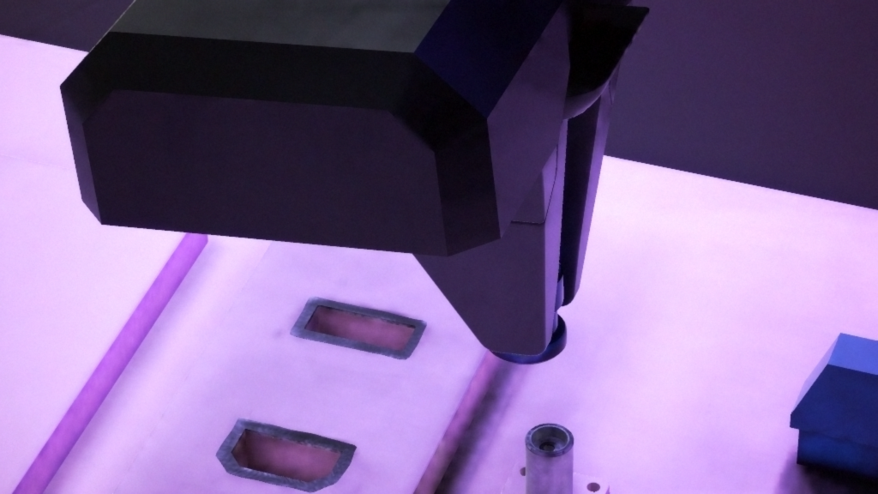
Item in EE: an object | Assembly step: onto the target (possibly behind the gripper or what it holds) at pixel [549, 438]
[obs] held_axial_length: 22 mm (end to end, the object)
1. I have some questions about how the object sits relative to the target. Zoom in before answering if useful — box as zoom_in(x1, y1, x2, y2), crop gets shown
zoom_in(400, 254, 640, 494)
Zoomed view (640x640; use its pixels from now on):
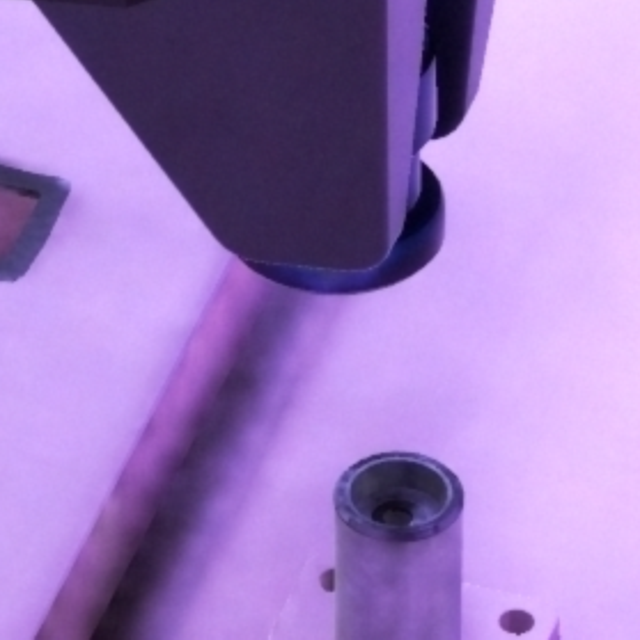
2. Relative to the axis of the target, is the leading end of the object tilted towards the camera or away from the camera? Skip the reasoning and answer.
towards
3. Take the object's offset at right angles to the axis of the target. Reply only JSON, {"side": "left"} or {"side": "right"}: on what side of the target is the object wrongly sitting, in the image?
{"side": "left"}
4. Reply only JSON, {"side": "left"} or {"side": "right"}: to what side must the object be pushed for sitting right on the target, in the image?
{"side": "right"}
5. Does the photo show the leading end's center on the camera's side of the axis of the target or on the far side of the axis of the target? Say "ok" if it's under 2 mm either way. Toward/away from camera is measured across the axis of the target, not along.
far side
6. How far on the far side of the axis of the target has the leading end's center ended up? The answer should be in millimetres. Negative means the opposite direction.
6.4
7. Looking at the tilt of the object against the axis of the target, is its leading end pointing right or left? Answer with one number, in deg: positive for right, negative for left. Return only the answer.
1
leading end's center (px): (337, 236)
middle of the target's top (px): (398, 492)
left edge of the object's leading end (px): (228, 237)
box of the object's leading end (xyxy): [228, 175, 445, 299]
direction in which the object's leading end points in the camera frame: [0.03, 0.84, 0.55]
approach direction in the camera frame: [0.02, 0.78, 0.63]
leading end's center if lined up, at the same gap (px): (400, 302)
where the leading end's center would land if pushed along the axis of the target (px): (336, 425)
